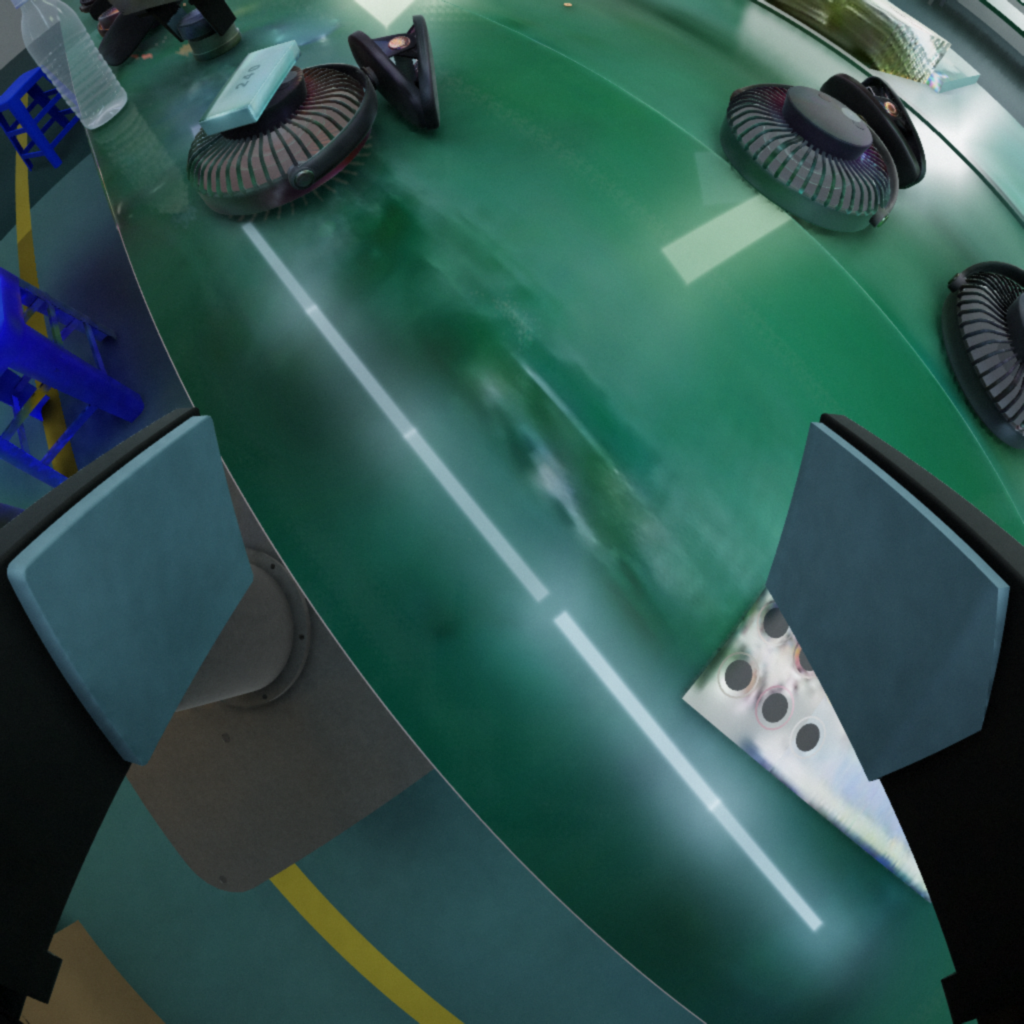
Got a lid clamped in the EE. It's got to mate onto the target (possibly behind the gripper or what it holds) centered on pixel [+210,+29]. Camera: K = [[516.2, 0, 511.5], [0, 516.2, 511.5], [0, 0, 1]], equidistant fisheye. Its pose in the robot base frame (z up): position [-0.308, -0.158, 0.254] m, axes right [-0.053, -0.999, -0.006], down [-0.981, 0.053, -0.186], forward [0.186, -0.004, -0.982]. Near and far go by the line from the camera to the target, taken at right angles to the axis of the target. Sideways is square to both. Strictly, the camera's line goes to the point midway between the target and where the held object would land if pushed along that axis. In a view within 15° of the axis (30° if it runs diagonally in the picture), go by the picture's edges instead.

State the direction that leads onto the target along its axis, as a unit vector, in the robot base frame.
[0.00, 0.00, -1.00]
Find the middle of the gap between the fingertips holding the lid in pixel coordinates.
(207, 29)
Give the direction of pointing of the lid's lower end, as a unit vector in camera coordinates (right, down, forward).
[-0.02, 0.16, 0.99]
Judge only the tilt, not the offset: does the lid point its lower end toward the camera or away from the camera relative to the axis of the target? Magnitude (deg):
Away, 1.9 degrees
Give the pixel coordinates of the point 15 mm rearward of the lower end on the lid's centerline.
(201, 16)
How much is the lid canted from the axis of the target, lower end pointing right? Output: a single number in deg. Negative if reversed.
-0.3
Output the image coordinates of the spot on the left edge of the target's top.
(187, 41)
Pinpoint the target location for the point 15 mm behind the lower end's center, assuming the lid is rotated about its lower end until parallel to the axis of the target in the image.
(201, 16)
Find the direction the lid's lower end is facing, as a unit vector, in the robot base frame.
[0.03, 0.02, -1.00]
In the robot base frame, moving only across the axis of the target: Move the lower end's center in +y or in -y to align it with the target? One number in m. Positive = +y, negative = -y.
-0.0012
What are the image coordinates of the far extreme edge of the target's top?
(207, 24)
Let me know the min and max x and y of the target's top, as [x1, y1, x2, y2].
[188, 17, 232, 42]
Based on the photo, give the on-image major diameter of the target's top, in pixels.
50 px
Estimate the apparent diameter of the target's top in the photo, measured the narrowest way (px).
12 px
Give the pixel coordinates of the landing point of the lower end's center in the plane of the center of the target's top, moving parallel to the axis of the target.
(208, 30)
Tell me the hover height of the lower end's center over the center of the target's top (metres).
0.0084 m
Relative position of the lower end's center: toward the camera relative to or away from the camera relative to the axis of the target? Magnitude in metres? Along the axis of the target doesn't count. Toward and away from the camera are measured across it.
Can't tell exactly from this view: probably between 0.0120 m toward and 0.0080 m away. A closer look or another angle would help.
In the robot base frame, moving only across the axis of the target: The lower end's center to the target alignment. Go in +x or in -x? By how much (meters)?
Hard to tell from this view: somewhere between 0.0010 m -x and 0.0090 m +x. A closer look or another angle would help.
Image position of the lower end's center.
(206, 25)
